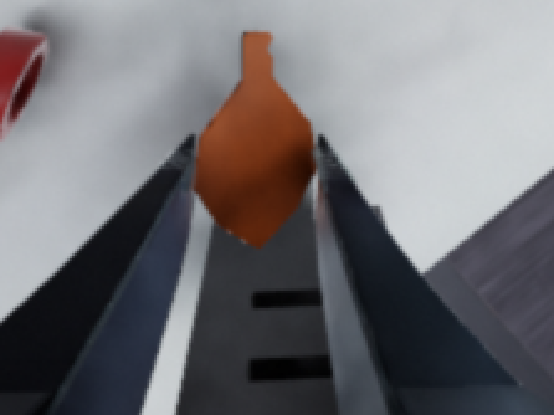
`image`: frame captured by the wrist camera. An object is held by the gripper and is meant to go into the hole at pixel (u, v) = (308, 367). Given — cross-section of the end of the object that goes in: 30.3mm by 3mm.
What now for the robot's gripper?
Tilt the object's rear end 14° toward the camera, pivoting on its leading end. Turn it 17° clockwise, as seen from its rear end. Shift the object 13 mm right and 11 mm toward the camera. Then push it straight in.

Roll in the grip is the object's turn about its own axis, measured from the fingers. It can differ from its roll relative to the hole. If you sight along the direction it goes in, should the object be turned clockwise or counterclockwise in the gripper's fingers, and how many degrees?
Clockwise, 18 degrees
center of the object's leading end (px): (258, 246)
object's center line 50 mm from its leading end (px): (256, 60)
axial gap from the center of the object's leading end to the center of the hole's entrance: 28 mm
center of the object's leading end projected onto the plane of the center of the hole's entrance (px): (261, 322)
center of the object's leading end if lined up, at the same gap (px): (308, 285)
